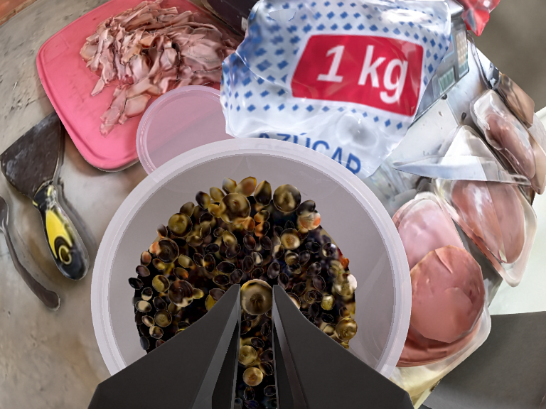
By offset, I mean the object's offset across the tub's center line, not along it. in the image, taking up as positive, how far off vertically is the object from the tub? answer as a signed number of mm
+0.9 mm
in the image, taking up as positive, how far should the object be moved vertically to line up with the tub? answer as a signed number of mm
-0.9 mm
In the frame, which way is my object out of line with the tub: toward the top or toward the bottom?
top
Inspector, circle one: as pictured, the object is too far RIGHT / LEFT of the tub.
Left
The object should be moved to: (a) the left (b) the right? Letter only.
b
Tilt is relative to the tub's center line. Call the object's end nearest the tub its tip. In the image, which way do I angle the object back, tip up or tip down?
Tip down
